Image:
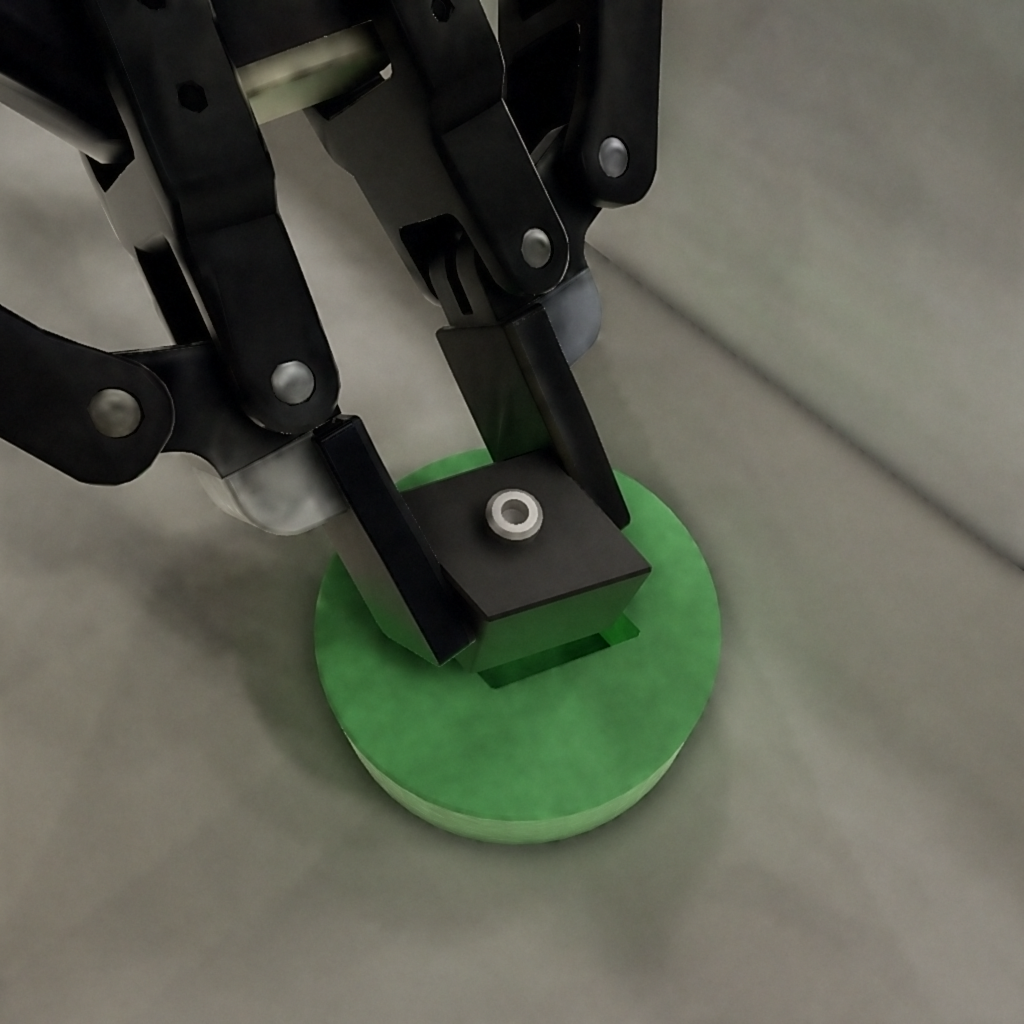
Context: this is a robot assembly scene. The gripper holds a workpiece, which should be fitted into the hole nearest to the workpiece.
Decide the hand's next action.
Tilt the workpiece's rear end 7.9° left and 3.6° away from the camera, pivoting on its lower end. Move the workpiece 4 mm right and 2 mm away from the camera. Then slide it straight in.
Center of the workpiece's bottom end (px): (495, 598)
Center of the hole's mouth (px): (517, 608)
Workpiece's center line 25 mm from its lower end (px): (517, 532)
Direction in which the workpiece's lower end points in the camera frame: [-0.14, 0.46, 0.88]
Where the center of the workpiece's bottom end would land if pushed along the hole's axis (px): (496, 621)
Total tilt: 8.7°
